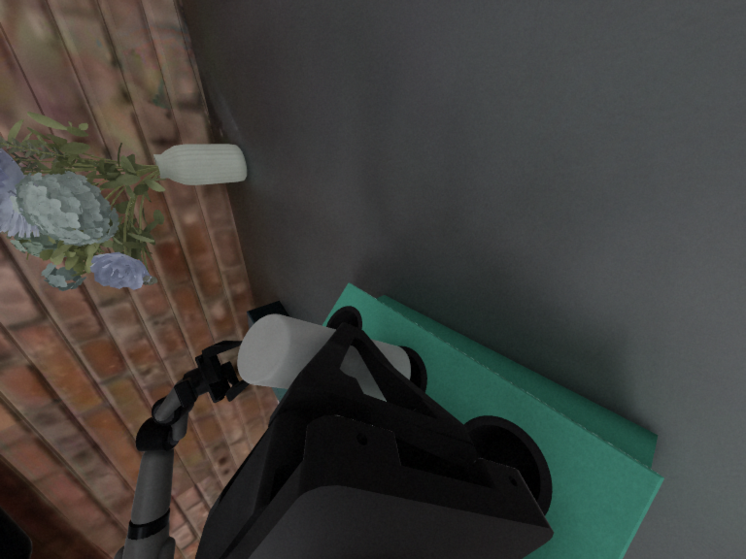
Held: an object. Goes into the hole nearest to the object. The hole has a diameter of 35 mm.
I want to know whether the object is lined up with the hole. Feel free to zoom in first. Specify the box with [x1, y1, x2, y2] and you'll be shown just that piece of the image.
[210, 259, 510, 559]
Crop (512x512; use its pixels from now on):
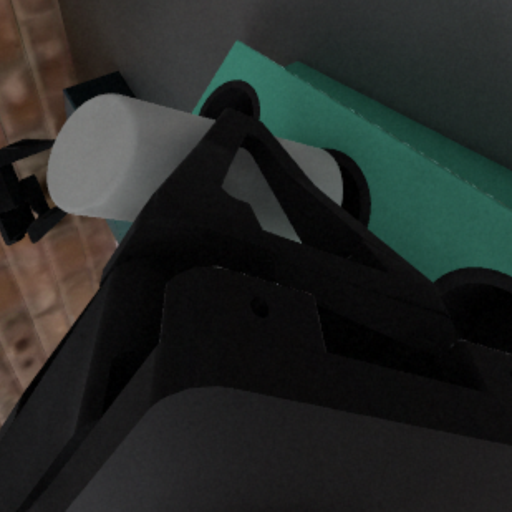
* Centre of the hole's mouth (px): [319, 205]
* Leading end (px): [312, 194]
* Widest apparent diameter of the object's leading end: 96 px
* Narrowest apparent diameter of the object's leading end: 58 px
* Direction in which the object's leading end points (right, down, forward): [0.80, 0.33, 0.51]
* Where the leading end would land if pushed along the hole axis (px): [319, 196]
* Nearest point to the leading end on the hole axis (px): [312, 203]
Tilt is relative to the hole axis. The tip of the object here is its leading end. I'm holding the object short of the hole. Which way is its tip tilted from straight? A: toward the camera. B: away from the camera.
A
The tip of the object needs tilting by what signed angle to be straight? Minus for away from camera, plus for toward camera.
-15.4°
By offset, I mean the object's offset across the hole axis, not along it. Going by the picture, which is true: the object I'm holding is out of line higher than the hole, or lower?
higher
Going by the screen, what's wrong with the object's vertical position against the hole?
It's high
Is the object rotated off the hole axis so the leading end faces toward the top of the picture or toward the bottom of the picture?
Up
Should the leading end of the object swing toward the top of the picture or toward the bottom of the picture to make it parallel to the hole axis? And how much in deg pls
Down, 3.9 degrees
